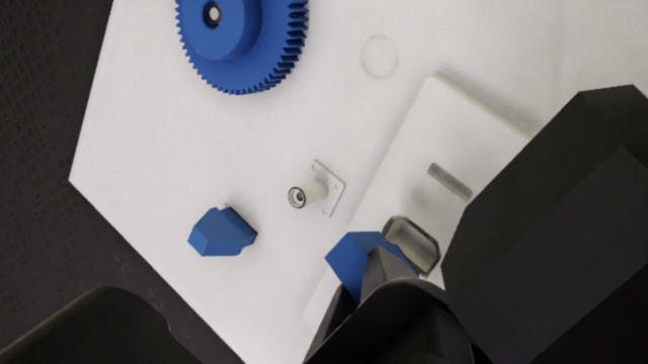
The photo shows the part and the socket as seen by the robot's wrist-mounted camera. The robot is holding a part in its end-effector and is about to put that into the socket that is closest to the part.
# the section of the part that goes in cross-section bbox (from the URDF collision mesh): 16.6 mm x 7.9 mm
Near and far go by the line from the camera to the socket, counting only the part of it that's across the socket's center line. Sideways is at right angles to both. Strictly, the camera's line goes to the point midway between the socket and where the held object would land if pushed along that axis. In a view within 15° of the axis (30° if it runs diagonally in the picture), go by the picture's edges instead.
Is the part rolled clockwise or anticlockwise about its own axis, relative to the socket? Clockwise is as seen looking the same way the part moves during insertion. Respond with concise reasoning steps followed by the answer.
Across its leading end, its midline runs from [385, 247] to [415, 286]
Matched to the socket, that would run from [383, 250] to [417, 283]
So it's rolled about 9° clockwise
Answer: clockwise

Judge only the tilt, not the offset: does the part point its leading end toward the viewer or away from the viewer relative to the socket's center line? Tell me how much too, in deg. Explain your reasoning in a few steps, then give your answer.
Leading end at [400, 266]
20 mm back along its center line: [366, 270]
If it were straight, that would be at [366, 286]
The difference has a component of 6.0 px toward the viewer
At about 2.55 px/mm, that's 6.0 / 2.55 = 2.4 mm
Its back end leans asin(2.4 / 20) = 7° that way, so its leading end points away from the viewer
Answer: 7 degrees away

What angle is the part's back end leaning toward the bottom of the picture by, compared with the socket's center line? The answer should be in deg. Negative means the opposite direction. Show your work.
Leading end at [400, 266]
20 mm back along its center line: [366, 270]
If it were straight, that would be at [366, 286]
The difference has a component of 14.2 px toward the top of the picture
At about 3.32 px/mm, that's 14.2 / 3.32 = 4.3 mm
Its back end leans asin(4.3 / 20) = 12° that way, so its leading end points toward the bottom of the picture
Answer: -12

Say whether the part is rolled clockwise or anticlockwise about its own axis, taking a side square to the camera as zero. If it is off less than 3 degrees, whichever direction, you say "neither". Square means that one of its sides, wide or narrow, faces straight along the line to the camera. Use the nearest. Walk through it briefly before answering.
Across its leading end, its midline runs from [385, 247] to [415, 286]
Square to the camera, that would run from [397, 241] to [403, 292]
So it's rolled about 34° anticlockwise
Answer: anticlockwise

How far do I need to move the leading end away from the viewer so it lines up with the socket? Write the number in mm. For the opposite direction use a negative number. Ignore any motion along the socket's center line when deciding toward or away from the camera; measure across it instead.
2.6

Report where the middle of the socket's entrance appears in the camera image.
[410, 243]

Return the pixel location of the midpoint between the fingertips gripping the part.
[371, 275]

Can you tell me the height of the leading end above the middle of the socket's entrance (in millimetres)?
15.9

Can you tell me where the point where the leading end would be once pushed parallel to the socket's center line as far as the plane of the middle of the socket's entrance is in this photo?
[423, 253]
